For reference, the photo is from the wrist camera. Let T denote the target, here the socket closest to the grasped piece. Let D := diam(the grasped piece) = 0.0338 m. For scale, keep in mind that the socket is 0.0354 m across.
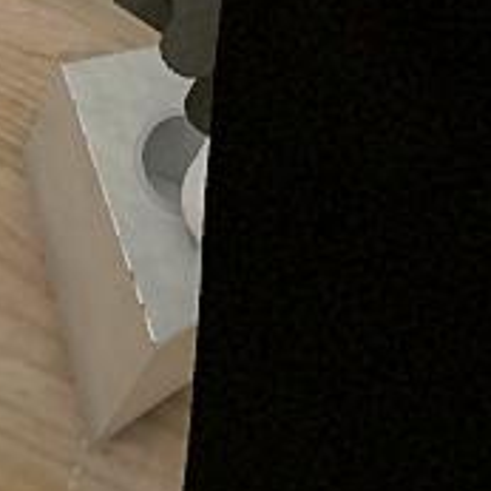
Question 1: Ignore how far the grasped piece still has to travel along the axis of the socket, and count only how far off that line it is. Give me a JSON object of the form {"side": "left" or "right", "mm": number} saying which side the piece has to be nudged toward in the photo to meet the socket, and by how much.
{"side": "left", "mm": 18.7}
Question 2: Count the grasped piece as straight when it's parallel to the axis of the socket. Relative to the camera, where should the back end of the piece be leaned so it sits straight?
Away from the camera
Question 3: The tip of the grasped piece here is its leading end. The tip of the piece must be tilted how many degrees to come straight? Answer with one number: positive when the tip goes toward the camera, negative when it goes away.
+6°
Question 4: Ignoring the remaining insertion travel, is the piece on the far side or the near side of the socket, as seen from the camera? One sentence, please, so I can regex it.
It is on the near side.
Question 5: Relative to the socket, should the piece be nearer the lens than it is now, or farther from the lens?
Farther
